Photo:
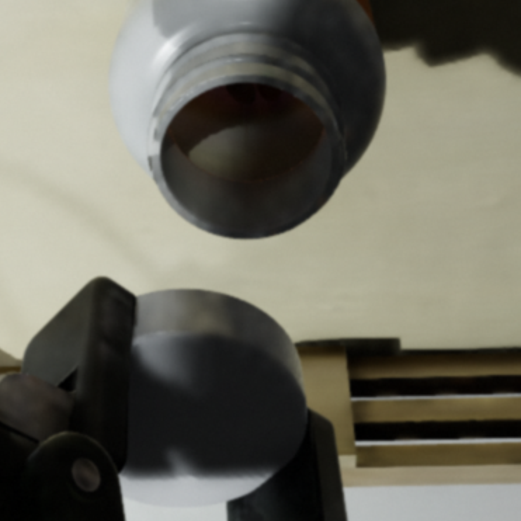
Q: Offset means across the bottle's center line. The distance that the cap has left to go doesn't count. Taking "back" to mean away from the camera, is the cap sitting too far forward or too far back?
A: too far back
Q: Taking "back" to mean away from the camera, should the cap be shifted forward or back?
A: forward
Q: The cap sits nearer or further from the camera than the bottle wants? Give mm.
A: Further, 23.1 mm.
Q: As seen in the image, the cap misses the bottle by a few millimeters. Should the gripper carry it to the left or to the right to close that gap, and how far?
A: To the right, 9.1 mm
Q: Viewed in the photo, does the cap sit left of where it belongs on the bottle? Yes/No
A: Yes
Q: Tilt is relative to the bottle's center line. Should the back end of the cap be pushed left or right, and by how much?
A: Left, 4°
